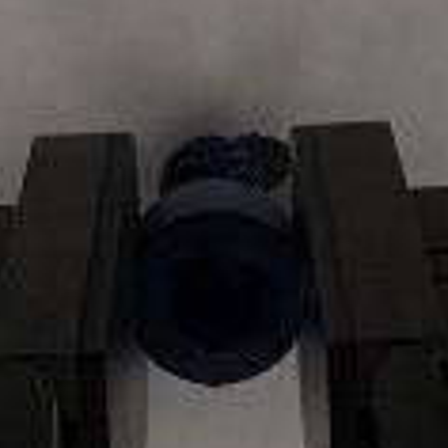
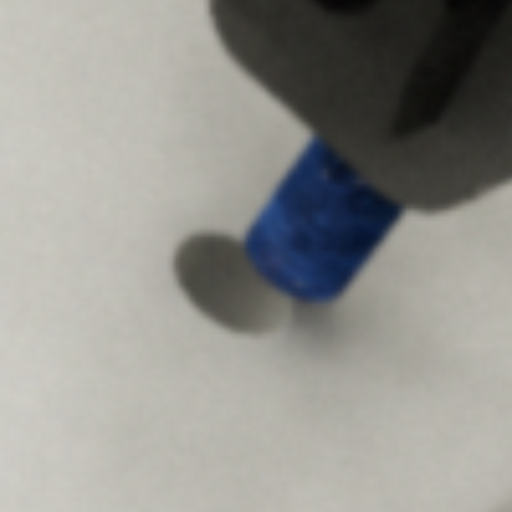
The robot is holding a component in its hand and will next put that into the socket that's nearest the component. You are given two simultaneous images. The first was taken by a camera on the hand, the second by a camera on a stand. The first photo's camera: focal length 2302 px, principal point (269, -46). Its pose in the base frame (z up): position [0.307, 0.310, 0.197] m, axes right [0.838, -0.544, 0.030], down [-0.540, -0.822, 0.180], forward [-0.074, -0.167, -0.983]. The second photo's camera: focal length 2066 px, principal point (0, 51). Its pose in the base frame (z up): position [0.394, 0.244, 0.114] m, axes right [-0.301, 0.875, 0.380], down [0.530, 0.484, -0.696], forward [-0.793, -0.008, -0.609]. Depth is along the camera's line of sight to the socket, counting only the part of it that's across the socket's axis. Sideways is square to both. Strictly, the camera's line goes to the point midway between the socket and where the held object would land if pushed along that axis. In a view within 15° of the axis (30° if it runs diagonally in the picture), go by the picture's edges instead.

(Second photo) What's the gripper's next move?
Move the component 2.6 mm left and 2.6 mm closer to the camera. Then guide it straight in.
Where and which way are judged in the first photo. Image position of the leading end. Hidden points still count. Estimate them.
(210, 182)
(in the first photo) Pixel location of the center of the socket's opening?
(253, 190)
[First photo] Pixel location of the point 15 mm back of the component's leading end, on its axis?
(213, 240)
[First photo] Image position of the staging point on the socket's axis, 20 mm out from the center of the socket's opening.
(259, 269)
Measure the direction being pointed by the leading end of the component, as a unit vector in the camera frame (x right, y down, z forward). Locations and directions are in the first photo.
[-0.04, -0.18, 0.98]
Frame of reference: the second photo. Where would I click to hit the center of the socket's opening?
(234, 282)
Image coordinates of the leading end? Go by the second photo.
(295, 261)
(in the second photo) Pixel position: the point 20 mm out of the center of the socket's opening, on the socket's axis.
(373, 87)
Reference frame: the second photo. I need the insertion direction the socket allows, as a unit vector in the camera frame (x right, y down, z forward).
[-0.38, 0.70, 0.61]
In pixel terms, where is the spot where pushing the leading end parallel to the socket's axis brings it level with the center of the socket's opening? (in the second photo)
(277, 285)
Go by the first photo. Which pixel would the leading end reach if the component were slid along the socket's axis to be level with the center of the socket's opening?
(210, 172)
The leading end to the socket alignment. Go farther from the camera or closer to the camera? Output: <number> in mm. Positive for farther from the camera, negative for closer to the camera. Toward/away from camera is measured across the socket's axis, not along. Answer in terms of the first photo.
+1.6
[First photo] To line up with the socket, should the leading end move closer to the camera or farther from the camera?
Farther
